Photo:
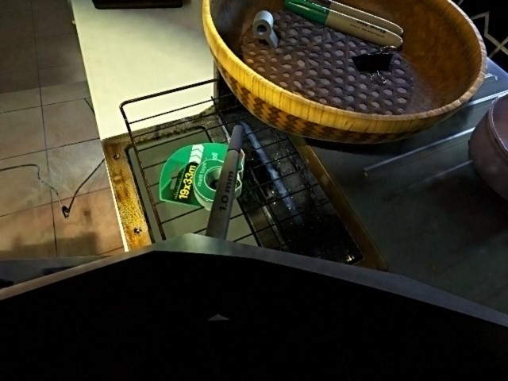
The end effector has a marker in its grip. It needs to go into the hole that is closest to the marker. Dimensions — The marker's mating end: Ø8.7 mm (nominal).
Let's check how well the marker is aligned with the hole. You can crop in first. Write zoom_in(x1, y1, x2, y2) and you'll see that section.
zoom_in(170, 0, 350, 180)
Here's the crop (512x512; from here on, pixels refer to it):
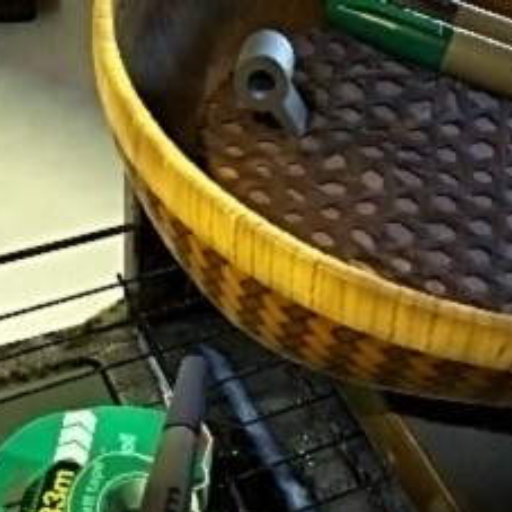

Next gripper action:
It's lined up and straight, so guide it straight in.
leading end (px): [195, 363]
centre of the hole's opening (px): [261, 84]
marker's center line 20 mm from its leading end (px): [183, 422]
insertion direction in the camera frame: [0.15, -0.85, 0.50]
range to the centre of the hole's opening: 31.3 cm
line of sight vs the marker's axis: 47.4°
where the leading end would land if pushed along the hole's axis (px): [262, 85]
